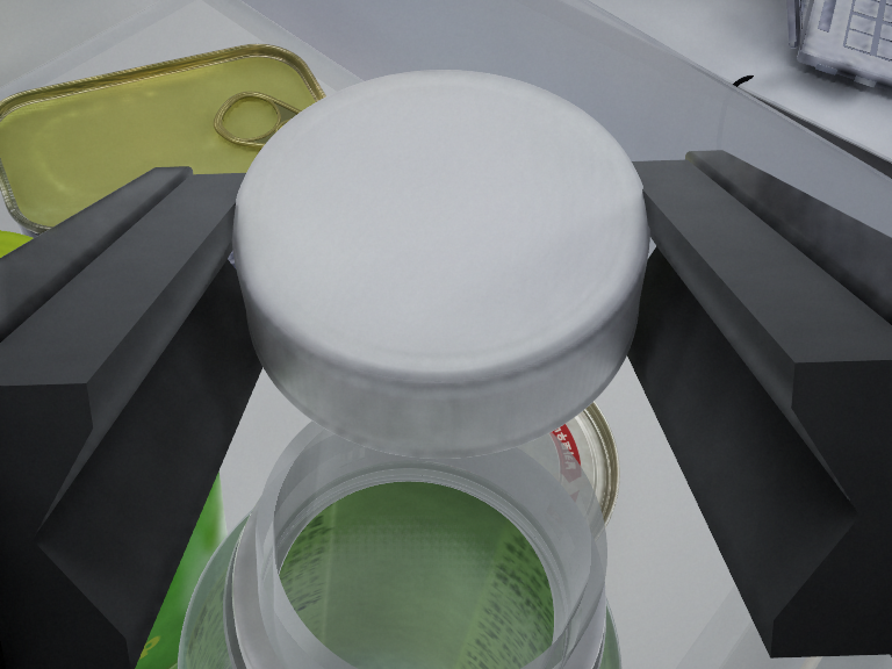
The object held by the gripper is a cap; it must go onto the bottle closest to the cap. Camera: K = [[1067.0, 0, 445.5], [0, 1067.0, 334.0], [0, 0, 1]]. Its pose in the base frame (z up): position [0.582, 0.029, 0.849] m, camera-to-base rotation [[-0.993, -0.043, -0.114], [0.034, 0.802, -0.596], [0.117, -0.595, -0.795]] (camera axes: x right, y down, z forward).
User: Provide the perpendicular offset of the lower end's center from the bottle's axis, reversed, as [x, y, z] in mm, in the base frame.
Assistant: [0.5, 22.9, 0.0]
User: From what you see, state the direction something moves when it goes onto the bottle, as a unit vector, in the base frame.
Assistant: [0.00, 0.00, -1.00]
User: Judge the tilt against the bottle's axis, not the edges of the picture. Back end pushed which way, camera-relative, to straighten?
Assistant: Away from the camera.
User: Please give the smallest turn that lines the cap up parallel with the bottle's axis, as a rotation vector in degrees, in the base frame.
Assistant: [1, -7, 0]
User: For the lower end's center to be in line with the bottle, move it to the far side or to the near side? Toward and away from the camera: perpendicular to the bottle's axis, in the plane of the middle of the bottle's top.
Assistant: Near side
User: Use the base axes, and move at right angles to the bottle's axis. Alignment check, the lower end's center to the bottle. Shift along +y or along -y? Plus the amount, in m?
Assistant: 0.0229 m +y
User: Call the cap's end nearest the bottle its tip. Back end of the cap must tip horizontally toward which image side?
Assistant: Right
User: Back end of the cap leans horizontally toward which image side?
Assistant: Left
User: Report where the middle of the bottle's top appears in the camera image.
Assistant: (434, 528)
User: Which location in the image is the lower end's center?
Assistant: (442, 288)
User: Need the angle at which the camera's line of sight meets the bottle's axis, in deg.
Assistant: 27.1
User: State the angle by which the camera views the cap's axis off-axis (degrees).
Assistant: 37.9
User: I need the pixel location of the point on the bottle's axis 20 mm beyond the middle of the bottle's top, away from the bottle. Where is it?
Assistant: (460, 420)
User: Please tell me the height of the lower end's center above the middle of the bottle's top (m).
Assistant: 0.0094
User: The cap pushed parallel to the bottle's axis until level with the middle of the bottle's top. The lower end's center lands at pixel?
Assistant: (432, 341)
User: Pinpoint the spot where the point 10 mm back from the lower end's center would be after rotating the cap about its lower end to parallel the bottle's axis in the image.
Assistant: (454, 223)
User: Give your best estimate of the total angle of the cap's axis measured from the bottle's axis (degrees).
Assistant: 7.5
